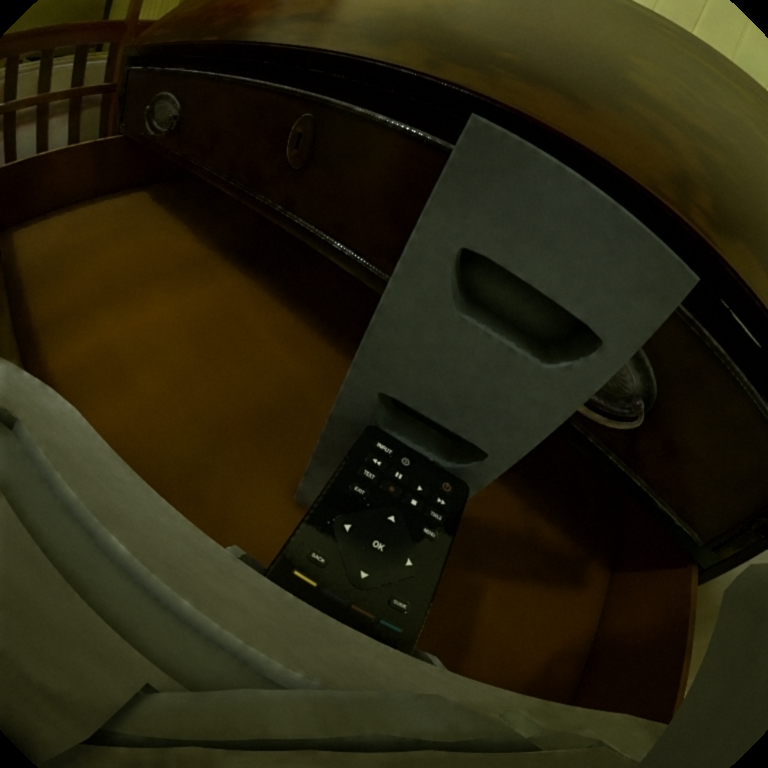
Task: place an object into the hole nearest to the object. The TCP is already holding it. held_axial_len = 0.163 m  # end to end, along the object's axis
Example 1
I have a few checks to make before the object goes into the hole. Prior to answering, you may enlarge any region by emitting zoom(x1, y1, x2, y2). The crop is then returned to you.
zoom(270, 280, 630, 640)
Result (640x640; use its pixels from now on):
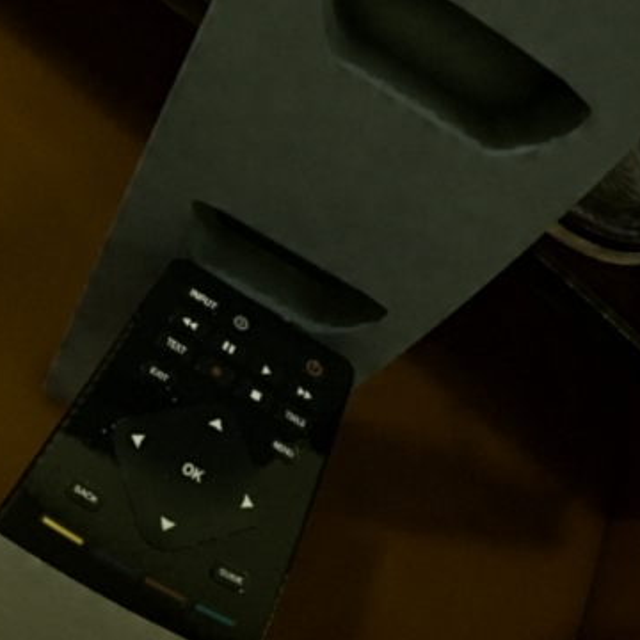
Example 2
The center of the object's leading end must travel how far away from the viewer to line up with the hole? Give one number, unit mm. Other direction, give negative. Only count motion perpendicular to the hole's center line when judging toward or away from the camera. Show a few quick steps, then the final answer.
Leading end at (253, 327), hole at (276, 278)
Gap along the axis ≈ 6.7 mm
Pushed straight in, it lands at (260, 309)
Its miss has a component of 33.8 px away from the viewer
Scale that way ≈ 2.49 px/mm
Offset = 33.8 / 2.49 = 13.6 mm
Answer: -13.6
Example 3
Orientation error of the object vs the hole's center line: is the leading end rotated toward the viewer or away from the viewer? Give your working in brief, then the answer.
If it were straight, the object would be seen about 53° from end-on
It's seen about 49° from end-on
Its rear end leans 53 - 49 = 4° toward the viewer, so its leading end points away from the viewer
Answer: Away
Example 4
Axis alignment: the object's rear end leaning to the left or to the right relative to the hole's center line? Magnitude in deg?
Left, 3 degrees
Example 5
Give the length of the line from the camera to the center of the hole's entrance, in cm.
16.0 cm
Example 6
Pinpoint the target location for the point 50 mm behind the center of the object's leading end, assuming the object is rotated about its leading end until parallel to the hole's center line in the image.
(182, 495)
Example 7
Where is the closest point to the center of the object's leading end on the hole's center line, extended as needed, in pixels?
(268, 297)
